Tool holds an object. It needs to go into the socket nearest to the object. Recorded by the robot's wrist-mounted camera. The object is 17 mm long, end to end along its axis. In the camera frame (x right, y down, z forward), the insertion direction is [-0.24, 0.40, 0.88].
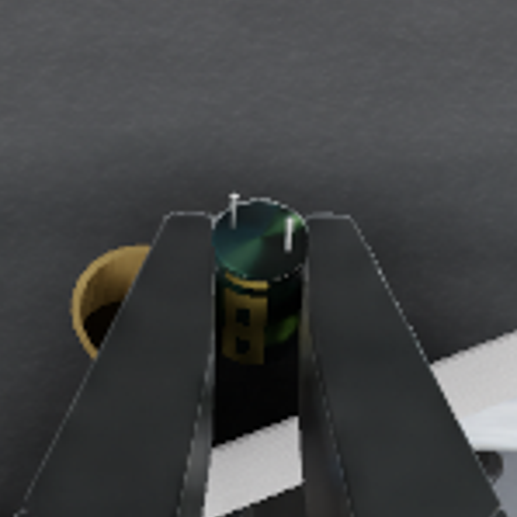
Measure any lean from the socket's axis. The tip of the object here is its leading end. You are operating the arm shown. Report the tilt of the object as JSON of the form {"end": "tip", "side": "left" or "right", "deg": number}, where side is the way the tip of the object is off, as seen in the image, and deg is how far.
{"end": "tip", "side": "right", "deg": 10}
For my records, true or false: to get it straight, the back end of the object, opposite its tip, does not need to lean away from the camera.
True
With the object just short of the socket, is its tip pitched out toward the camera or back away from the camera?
Out toward the camera
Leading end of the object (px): x=255, y=328
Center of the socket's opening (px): x=144, y=312
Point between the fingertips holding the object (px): x=247, y=250
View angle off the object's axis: 34°
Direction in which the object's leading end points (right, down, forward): [-0.10, 0.57, 0.82]
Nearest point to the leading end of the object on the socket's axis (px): x=149, y=293
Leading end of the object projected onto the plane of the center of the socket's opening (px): x=248, y=346
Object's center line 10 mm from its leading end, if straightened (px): x=275, y=281
